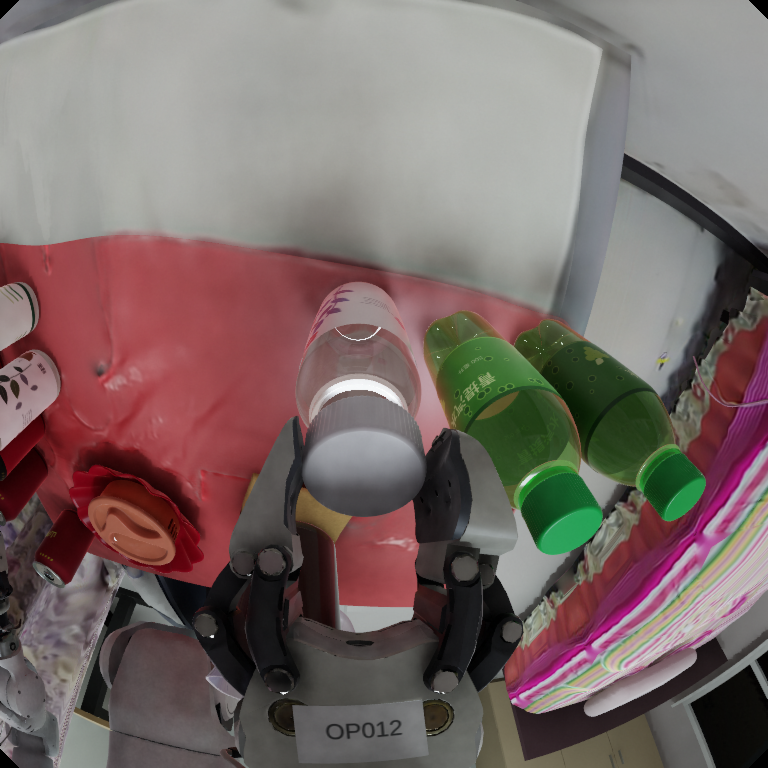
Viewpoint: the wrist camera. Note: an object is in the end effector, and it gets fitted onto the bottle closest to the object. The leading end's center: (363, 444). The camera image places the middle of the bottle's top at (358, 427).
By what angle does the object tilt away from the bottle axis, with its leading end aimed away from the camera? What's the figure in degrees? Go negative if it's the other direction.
-1
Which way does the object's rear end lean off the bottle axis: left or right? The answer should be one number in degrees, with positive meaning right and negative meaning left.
-1
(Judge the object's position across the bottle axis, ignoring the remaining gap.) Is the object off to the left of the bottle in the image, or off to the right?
It's off to the right.
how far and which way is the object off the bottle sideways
1.8 mm right
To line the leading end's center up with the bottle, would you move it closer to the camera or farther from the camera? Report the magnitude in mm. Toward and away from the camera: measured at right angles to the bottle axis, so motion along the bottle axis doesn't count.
6.9 mm farther
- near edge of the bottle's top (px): (357, 383)
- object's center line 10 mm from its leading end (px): (363, 463)
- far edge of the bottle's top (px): (359, 465)
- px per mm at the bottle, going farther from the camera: 1.9
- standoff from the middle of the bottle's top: 21.7 mm
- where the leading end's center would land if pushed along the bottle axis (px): (362, 413)
